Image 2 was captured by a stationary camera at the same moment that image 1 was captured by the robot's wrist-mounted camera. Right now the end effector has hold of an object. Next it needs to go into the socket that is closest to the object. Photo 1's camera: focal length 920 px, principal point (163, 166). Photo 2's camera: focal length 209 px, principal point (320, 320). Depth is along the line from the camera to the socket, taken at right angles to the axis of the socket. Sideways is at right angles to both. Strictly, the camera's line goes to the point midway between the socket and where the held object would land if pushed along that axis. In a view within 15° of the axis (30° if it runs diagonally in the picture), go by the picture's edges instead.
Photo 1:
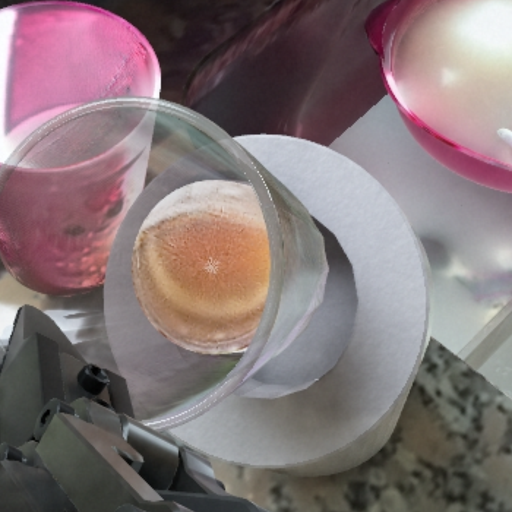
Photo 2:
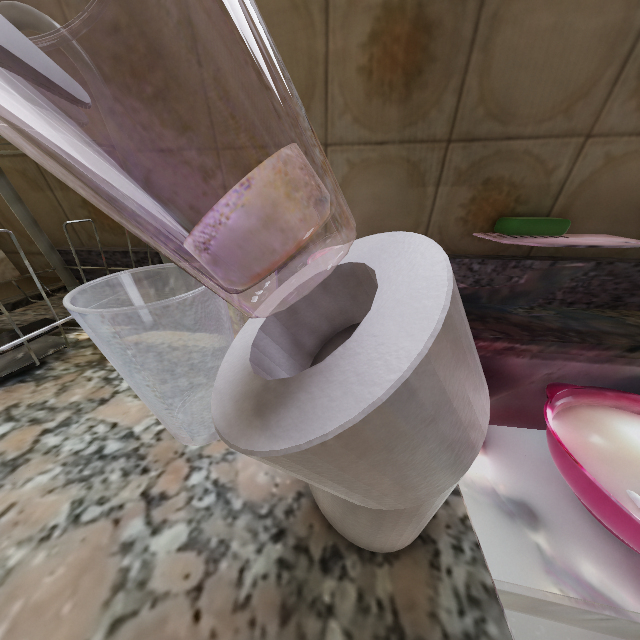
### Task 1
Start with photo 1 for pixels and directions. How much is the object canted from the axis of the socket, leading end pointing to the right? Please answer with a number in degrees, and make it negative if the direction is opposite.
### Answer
2.4
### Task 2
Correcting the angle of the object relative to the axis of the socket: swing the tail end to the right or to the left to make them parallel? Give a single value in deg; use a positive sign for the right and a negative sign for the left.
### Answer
2.4
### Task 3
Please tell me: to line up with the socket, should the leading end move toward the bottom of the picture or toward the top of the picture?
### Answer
down
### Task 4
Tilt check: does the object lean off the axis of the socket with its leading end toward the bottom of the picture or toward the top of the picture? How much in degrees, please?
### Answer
up, 0.7°
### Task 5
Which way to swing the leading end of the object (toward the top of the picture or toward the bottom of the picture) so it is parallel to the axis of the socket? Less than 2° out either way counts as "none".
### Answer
none
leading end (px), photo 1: (242, 267)
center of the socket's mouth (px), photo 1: (257, 297)
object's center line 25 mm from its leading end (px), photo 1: (217, 266)
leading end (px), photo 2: (300, 271)
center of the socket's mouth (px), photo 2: (306, 311)
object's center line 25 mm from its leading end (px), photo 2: (251, 211)
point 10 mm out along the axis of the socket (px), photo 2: (290, 293)
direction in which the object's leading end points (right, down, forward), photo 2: [0.59, 0.66, 0.47]
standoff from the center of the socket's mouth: 0.0127 m
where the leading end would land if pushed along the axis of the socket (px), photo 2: (319, 295)
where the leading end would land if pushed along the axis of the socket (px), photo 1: (251, 268)
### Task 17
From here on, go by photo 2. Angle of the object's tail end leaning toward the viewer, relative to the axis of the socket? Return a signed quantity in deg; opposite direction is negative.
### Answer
-2.2
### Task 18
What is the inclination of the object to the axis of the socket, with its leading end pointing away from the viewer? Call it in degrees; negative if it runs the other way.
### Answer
-2.2
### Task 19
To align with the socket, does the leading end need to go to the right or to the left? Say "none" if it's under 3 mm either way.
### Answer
left
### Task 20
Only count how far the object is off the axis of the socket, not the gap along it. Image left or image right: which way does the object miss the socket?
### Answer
Image right
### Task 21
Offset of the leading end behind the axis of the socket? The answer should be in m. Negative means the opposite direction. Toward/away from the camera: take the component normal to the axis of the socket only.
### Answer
0.0036
